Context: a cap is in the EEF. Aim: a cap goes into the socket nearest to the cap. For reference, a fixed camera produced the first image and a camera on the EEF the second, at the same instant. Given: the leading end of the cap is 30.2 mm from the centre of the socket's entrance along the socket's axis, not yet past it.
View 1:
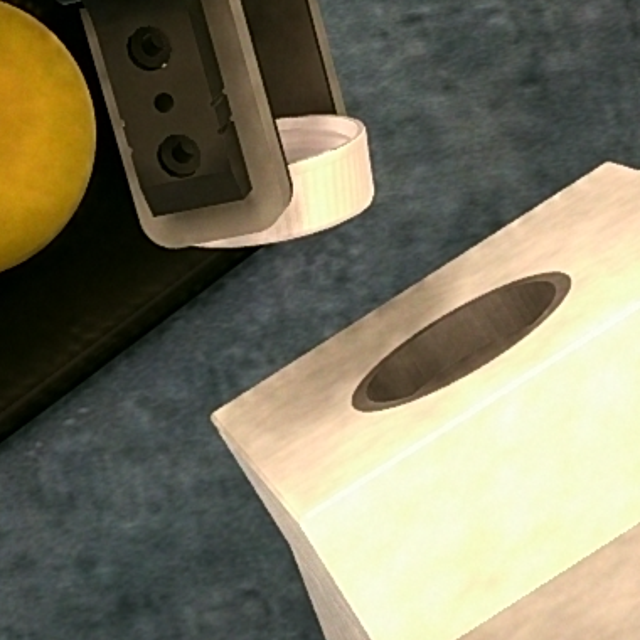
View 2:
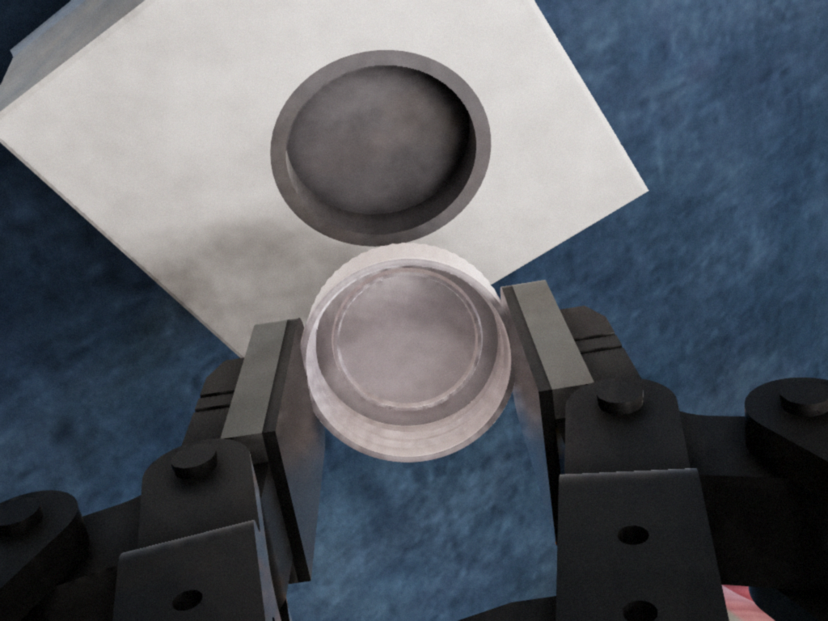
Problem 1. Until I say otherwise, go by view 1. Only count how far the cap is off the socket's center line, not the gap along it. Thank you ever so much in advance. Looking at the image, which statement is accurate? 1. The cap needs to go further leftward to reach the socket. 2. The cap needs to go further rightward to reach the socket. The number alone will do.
2
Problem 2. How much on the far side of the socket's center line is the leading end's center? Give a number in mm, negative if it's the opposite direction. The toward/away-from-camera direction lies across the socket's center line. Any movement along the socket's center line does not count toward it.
6.9
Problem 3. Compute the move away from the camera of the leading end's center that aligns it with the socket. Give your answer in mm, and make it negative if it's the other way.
-6.9
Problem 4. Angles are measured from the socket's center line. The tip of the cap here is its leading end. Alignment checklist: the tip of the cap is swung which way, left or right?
left
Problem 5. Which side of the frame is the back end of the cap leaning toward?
Right
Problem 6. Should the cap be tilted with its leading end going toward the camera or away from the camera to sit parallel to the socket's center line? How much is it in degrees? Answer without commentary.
toward, 5°
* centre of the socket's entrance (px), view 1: (460, 341)
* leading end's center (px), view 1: (271, 217)
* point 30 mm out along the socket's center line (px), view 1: (359, 174)
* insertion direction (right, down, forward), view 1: [0.53, 0.83, 0.19]
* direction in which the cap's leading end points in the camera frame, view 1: [0.19, 0.94, 0.29]
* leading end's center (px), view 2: (407, 337)
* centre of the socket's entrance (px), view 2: (382, 154)
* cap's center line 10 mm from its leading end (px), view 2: (408, 360)
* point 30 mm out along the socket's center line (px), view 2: (402, 254)
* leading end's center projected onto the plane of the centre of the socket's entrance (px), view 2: (387, 232)
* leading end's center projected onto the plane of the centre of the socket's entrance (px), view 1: (372, 380)
